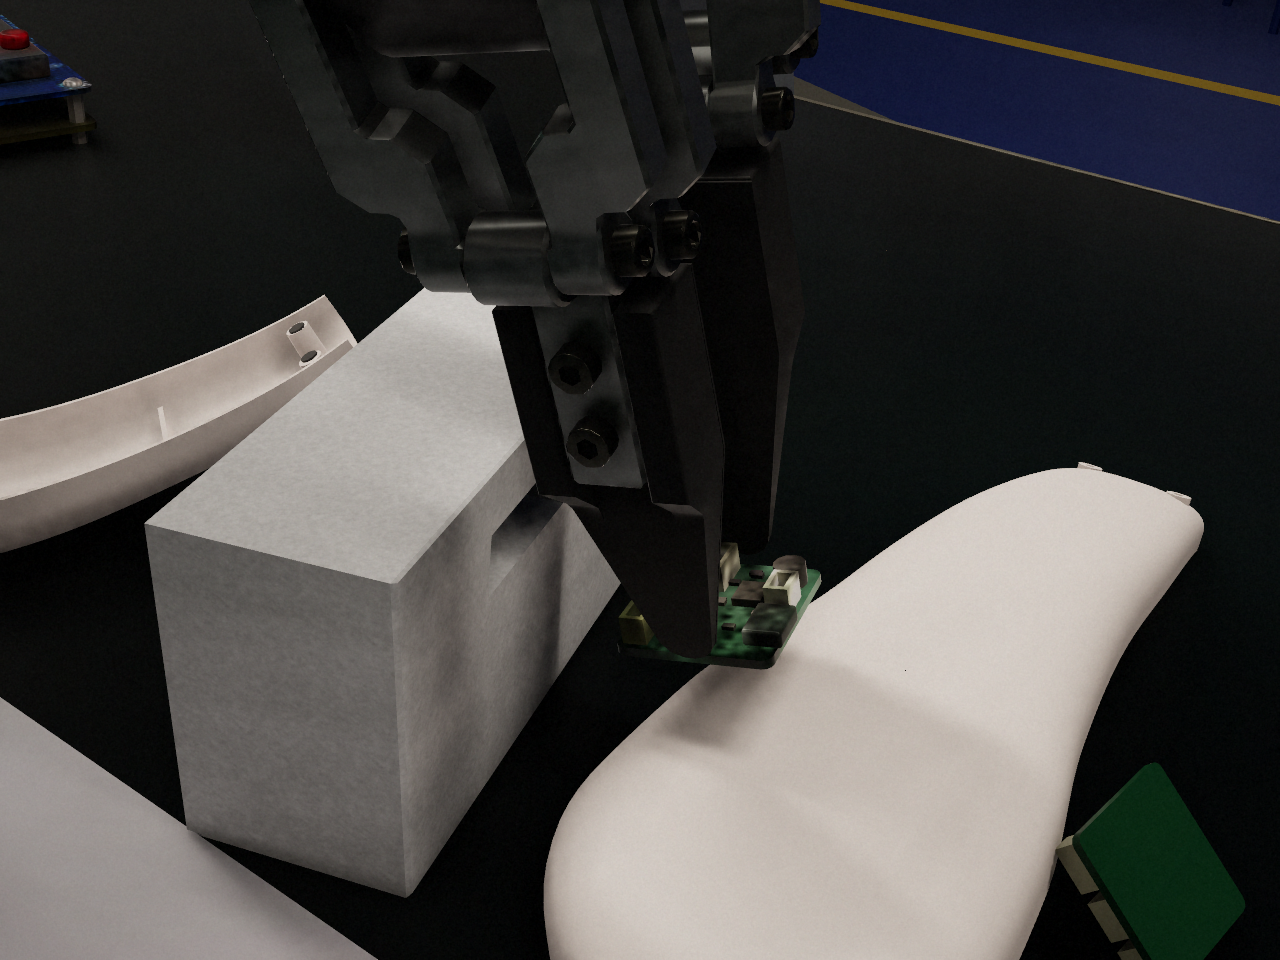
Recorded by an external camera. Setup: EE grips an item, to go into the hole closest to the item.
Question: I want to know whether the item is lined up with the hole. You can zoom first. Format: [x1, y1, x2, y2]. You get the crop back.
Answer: [300, 160, 940, 800]
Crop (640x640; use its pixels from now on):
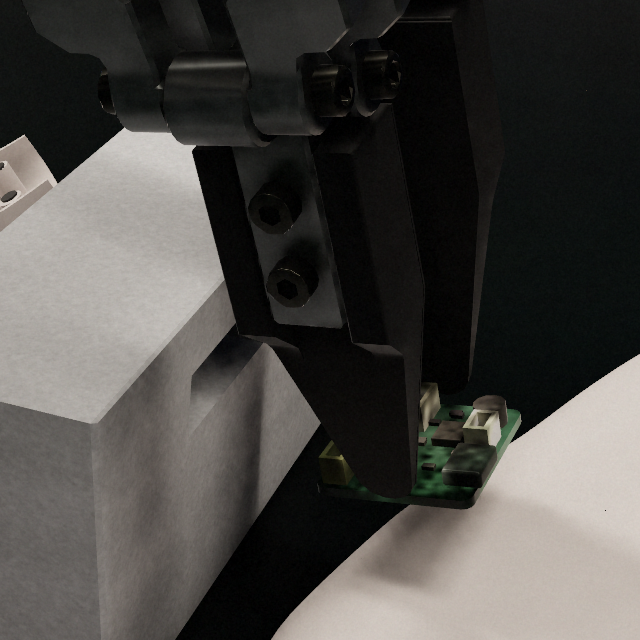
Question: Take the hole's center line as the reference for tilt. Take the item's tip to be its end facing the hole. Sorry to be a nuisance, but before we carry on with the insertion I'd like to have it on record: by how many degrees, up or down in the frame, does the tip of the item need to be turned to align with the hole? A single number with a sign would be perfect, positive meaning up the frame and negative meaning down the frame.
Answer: +7.8°
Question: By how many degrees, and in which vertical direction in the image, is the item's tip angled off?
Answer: 7.8° down
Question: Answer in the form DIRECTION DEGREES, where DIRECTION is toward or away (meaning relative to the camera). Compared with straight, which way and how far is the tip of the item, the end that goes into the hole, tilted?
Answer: away 8.7
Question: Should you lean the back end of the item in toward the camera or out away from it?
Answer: away
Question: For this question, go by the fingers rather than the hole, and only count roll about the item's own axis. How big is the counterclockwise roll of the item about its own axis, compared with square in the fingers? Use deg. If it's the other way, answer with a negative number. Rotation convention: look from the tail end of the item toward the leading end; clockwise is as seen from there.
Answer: -6.7
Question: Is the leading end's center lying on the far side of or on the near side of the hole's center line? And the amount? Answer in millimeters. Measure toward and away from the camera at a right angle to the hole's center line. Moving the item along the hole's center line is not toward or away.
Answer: 3.8 mm to the near side
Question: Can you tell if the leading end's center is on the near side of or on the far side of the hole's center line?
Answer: Near side
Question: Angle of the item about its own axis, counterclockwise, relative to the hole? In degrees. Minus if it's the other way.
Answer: 0.0
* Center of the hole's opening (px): [227, 360]
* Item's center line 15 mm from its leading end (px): [442, 441]
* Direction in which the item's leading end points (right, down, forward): [-0.91, -0.05, 0.41]
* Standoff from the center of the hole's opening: 21.4 mm
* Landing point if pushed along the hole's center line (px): [209, 400]
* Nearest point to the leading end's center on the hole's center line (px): [361, 390]
